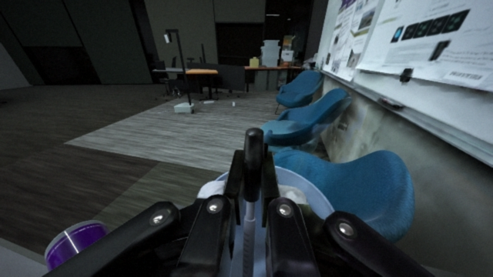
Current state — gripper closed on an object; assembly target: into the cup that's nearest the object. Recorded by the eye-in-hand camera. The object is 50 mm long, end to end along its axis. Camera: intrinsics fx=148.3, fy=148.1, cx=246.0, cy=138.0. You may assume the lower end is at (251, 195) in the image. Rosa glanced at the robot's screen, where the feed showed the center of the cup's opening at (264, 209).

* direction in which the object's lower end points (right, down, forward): [-0.02, 0.87, 0.49]
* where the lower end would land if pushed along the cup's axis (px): (251, 197)
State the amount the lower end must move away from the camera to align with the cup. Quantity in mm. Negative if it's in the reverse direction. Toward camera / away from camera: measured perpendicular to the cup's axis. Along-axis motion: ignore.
-8.0
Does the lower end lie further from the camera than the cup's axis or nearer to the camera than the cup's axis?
further
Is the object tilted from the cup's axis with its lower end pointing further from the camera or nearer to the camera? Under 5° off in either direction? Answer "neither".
neither
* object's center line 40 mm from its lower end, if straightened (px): (252, 146)
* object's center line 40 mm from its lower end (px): (253, 146)
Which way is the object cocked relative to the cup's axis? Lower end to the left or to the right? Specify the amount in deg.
left, 1°
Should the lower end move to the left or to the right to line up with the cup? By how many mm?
right, 9.4 mm
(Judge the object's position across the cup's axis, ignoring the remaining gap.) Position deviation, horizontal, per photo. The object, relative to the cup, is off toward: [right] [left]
Left
